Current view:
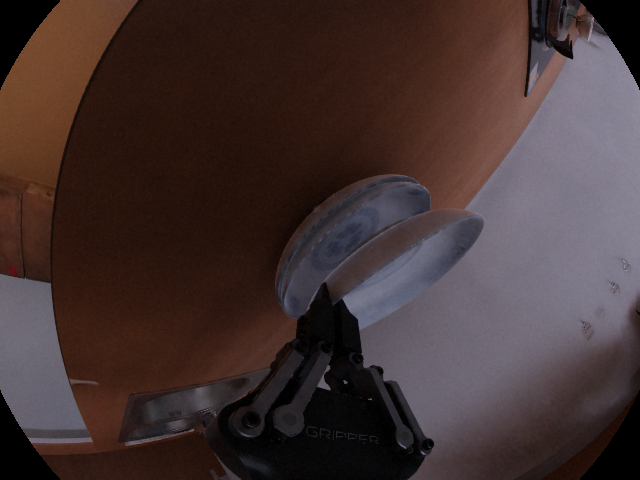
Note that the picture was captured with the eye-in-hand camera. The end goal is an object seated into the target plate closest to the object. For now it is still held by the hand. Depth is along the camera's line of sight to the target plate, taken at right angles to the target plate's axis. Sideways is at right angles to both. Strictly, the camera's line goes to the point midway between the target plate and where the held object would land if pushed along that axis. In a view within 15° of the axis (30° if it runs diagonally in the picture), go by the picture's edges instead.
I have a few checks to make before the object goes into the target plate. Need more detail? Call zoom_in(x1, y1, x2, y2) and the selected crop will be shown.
zoom_in(250, 70, 550, 370)
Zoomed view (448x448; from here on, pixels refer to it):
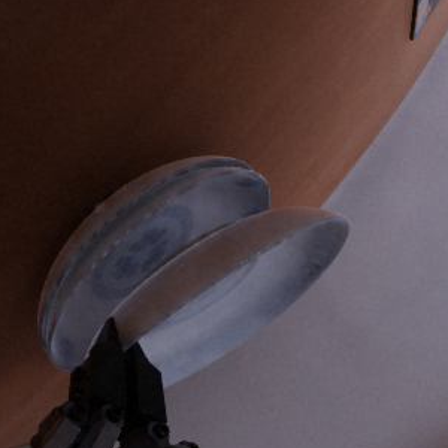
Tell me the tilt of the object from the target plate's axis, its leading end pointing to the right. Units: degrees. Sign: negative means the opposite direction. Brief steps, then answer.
Leading end at (195, 282)
30 mm back along its center line: (219, 319)
If it were straight, that would be at (224, 315)
The difference has a component of 6.2 px to the left
At about 1.55 px/mm, that's 6.2 / 1.55 = 4.0 mm
Its tail end leans asin(4.0 / 30) = 8° that way, so its leading end points to the right
=> +8
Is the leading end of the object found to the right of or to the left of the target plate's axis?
right
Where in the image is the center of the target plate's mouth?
(172, 287)
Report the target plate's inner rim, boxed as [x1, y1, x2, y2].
[52, 174, 268, 371]
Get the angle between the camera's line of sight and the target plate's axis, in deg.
70
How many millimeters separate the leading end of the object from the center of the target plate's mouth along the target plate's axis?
13.5 mm
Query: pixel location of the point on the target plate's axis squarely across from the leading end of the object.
(184, 300)
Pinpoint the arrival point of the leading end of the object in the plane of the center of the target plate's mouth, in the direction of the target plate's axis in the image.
(182, 269)
